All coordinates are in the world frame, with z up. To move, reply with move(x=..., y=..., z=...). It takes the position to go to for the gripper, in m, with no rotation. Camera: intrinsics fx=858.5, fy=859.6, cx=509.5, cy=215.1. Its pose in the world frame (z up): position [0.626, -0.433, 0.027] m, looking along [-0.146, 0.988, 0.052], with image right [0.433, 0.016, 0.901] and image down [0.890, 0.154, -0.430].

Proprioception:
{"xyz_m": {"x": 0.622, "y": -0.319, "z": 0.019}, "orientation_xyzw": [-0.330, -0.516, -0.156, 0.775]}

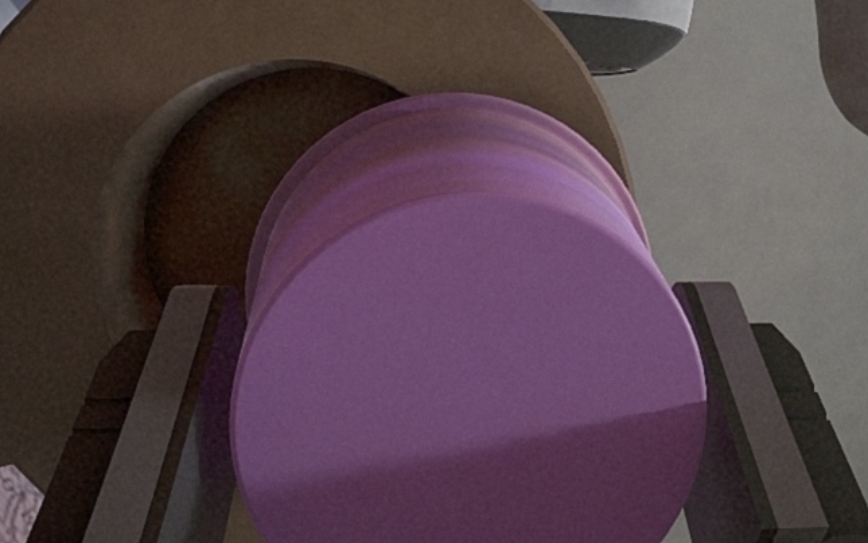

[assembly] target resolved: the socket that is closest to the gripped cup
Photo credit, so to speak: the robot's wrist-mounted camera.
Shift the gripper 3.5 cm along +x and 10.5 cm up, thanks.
move(x=0.657, y=-0.319, z=0.124)
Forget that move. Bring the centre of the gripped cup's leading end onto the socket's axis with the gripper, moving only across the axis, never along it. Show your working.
Now at {"x": 0.622, "y": -0.319, "z": 0.019}
Move by {"x": -0.015, "y": -0.005, "z": -0.022}
x: 0.622 - 0.015 = 0.607
y: -0.319 - 0.005 = -0.324
z: 0.019 - 0.022 = -0.003
Final answer: move(x=0.607, y=-0.324, z=-0.003)
